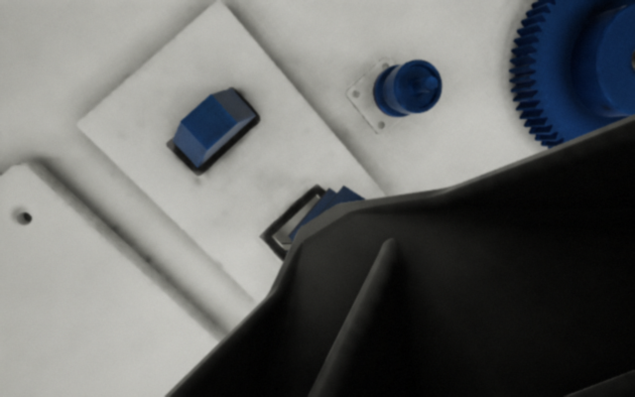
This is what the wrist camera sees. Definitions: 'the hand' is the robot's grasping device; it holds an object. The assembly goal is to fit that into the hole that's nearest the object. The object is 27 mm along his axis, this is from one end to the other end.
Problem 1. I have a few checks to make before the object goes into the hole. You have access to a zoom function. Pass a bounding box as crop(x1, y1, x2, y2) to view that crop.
crop(250, 130, 380, 260)
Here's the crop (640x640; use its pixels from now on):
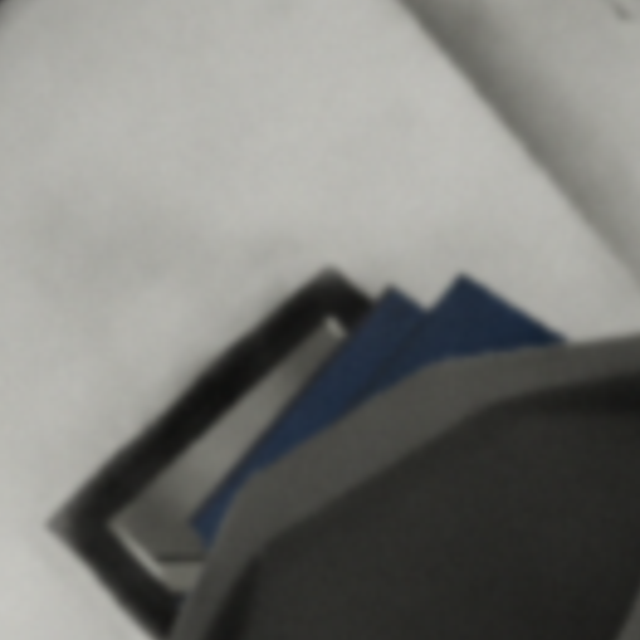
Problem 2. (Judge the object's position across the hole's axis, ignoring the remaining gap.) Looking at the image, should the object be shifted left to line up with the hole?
Yes
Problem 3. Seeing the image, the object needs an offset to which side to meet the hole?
The left
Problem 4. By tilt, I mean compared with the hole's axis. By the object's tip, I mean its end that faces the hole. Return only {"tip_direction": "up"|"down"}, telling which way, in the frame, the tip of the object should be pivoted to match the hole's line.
{"tip_direction": "down"}
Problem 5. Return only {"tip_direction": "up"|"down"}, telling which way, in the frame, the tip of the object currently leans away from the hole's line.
{"tip_direction": "up"}
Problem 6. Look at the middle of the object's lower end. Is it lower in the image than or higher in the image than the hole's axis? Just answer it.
Higher
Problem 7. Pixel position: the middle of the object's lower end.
(341, 446)
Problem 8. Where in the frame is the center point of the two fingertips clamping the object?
(441, 527)
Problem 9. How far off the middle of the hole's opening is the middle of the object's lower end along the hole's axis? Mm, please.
13.3 mm
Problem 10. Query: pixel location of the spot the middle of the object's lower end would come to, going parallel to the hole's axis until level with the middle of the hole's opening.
(293, 404)
